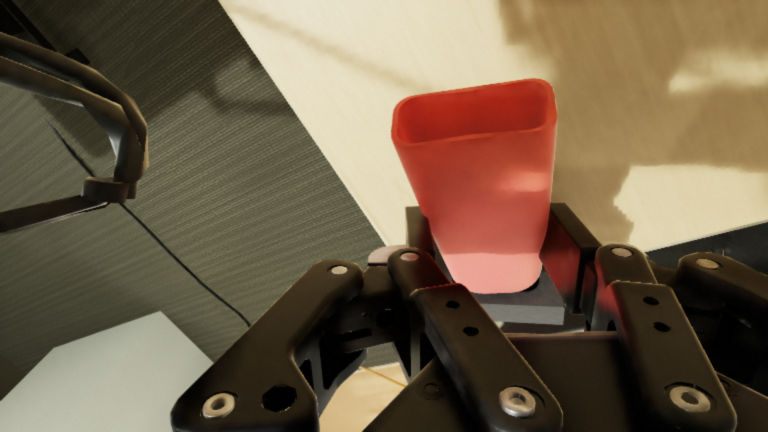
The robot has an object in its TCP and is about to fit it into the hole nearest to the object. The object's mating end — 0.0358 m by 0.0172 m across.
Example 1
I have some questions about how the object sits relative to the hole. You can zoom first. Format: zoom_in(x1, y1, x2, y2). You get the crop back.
zoom_in(410, 70, 700, 360)
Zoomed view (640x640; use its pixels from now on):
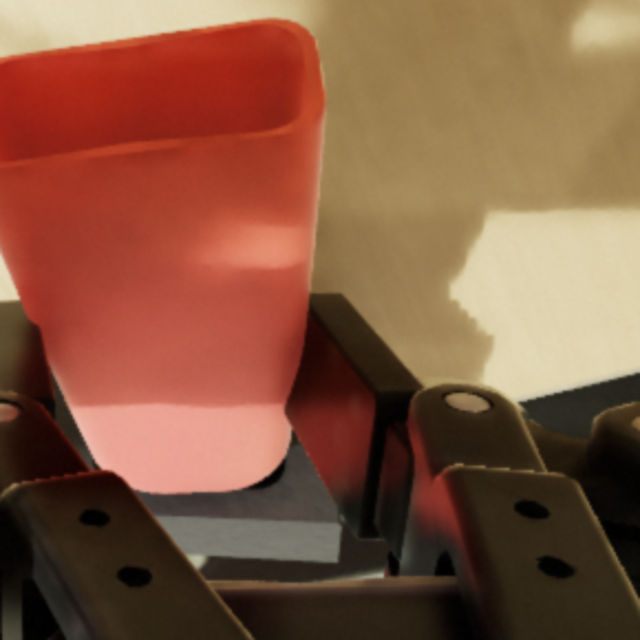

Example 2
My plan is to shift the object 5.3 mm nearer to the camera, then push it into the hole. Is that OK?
No. That move goes the wrong way. Twist the object 4.7° clockwise, as seen from its tail end. Move the object 5.3 mm further from the camera. Then slide it straight in.

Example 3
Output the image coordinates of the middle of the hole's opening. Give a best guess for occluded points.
[186, 442]

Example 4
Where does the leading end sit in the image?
[192, 460]

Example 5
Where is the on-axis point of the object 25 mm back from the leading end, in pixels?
[183, 403]

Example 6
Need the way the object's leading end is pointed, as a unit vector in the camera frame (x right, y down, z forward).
[0.26, 0.52, 0.81]

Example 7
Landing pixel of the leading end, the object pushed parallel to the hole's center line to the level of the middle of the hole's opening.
[193, 465]

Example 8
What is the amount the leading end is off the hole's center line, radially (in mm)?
5.3
